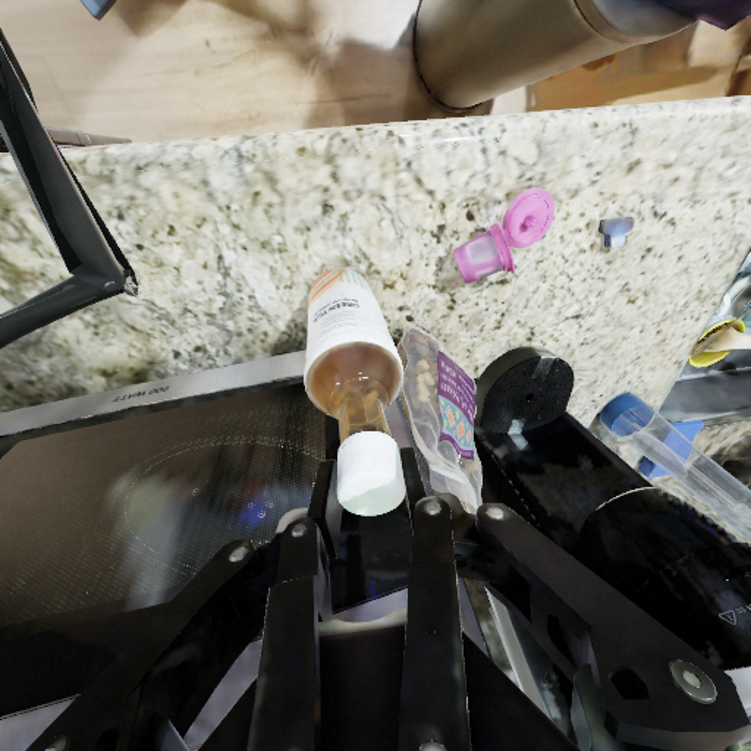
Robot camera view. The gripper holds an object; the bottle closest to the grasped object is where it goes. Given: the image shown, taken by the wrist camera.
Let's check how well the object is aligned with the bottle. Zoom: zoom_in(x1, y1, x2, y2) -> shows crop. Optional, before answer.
zoom_in(300, 380, 450, 530)
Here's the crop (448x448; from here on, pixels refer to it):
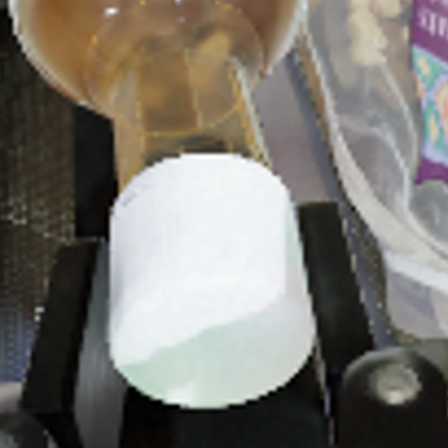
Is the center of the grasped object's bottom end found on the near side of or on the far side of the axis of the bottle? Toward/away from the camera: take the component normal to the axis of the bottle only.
Far side
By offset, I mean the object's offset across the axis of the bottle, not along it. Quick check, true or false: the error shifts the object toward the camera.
False
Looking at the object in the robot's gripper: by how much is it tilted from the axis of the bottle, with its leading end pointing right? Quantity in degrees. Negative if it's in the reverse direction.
5.8
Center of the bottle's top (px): (198, 186)
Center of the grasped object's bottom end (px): (202, 220)
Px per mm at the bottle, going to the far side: 4.3
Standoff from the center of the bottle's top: 3.9 mm
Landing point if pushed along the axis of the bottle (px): (199, 203)
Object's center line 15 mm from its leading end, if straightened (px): (215, 295)
